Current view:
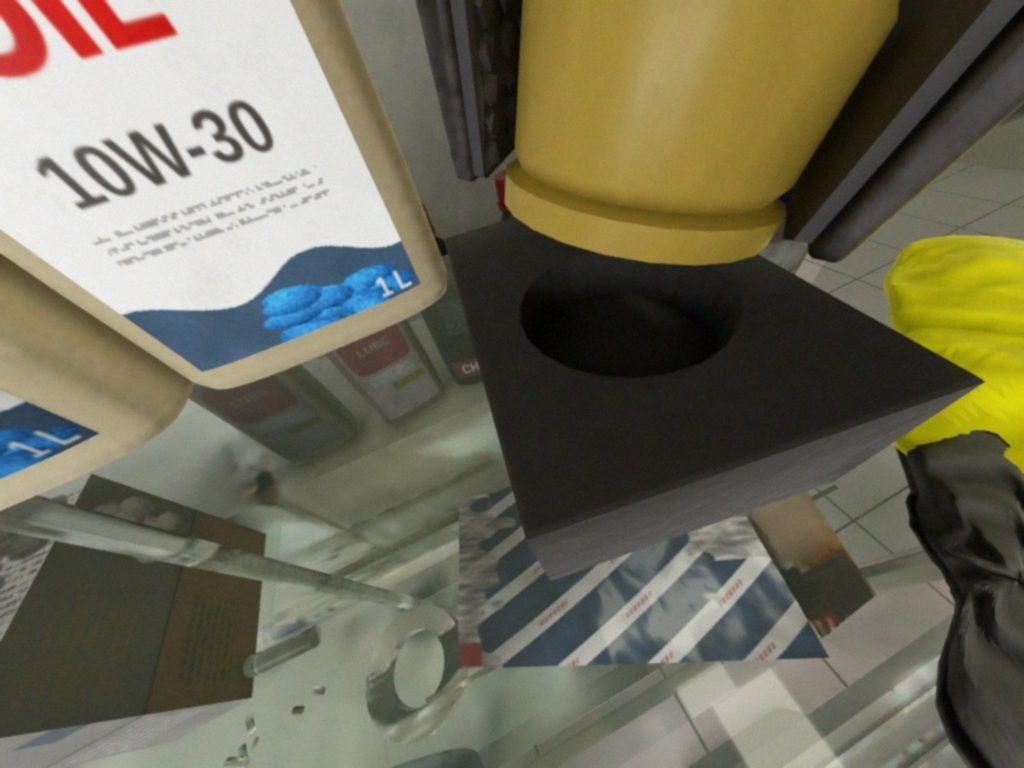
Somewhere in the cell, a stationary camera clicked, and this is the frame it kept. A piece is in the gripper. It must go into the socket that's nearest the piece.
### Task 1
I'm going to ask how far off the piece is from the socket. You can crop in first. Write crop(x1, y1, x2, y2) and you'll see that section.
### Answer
crop(450, 0, 1000, 550)
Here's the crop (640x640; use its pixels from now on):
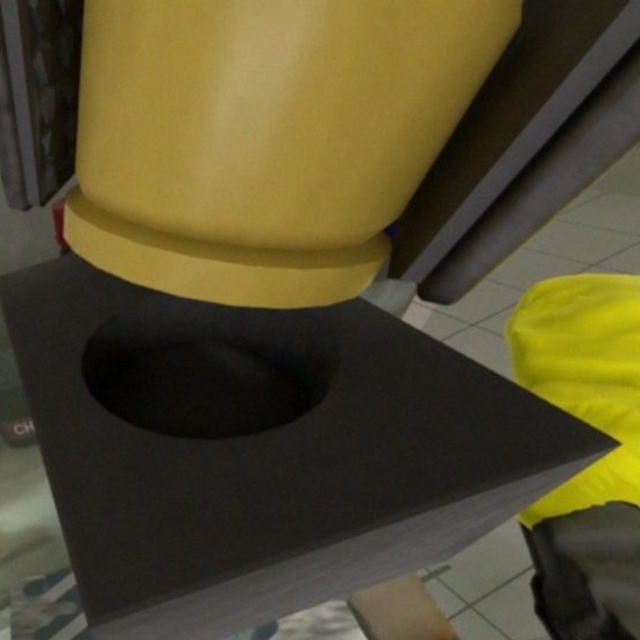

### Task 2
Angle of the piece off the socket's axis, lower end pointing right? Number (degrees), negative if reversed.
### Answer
-12.7

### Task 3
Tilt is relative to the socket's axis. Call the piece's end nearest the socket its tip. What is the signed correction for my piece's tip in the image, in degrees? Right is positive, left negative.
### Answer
12.7°

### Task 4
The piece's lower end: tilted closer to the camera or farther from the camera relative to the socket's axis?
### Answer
closer

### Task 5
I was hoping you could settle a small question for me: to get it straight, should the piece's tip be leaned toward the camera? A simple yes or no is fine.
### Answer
No
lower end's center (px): [208, 240]
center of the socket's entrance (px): [198, 348]
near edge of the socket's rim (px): [190, 439]
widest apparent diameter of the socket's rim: 261 px
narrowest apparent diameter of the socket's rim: 153 px
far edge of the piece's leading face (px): [208, 205]
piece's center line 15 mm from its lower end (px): [247, 110]
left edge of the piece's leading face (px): [69, 218]
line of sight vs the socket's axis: 54.0°
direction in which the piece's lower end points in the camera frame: [-0.06, 0.68, 0.73]
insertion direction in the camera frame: [0.18, 0.63, 0.75]
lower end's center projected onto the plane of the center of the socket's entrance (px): [198, 347]
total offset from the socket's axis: 0.4 mm
